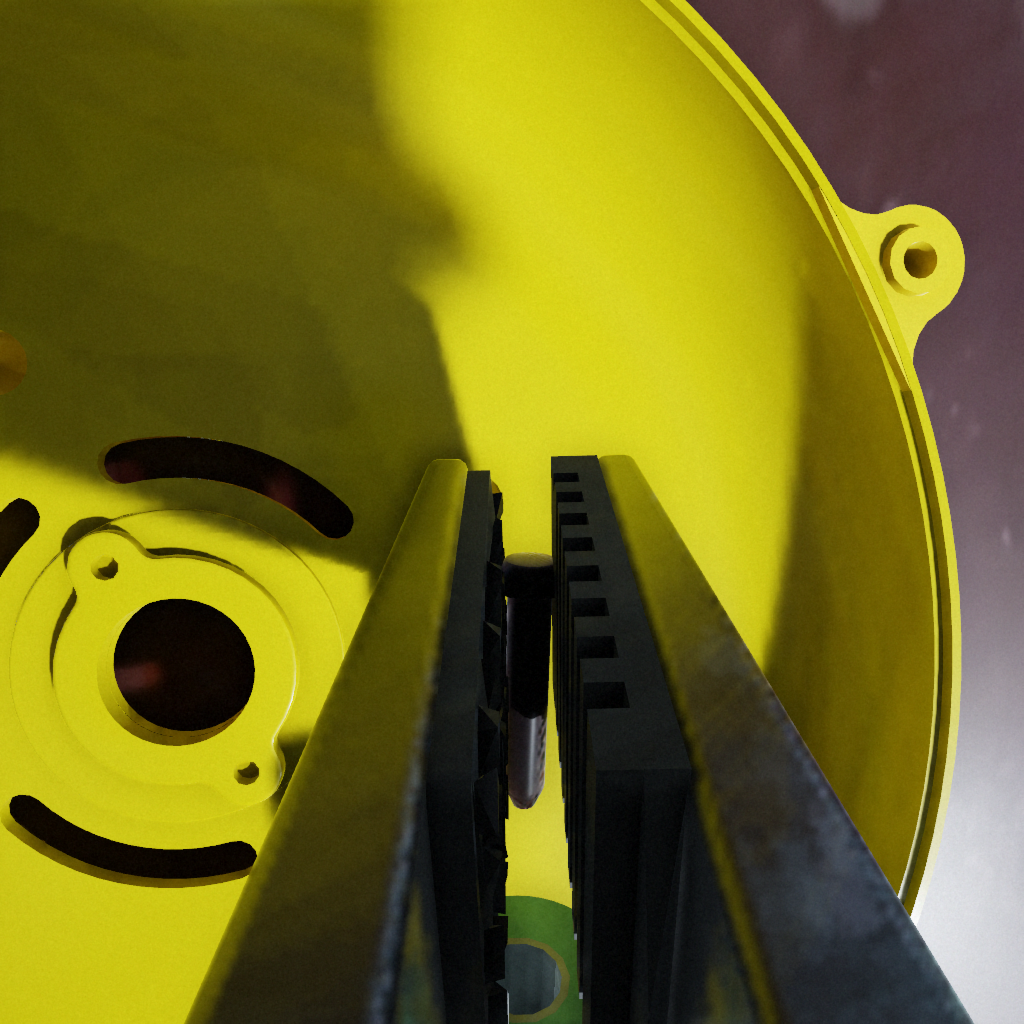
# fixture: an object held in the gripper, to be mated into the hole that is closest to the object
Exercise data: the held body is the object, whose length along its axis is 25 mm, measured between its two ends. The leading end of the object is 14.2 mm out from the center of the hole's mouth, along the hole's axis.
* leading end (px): (523, 803)
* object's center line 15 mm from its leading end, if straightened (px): (527, 664)
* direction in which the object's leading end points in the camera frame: [-0.03, 0.98, 0.20]
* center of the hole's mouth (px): (520, 977)
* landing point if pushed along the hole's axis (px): (519, 920)
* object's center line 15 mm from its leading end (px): (528, 657)
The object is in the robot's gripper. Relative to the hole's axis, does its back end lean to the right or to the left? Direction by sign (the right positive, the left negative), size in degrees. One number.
0
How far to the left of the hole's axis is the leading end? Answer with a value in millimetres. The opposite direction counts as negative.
0.3
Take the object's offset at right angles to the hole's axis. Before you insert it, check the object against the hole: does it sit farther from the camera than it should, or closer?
Farther
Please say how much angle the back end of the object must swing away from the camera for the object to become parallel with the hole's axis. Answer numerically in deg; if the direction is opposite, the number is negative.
-6
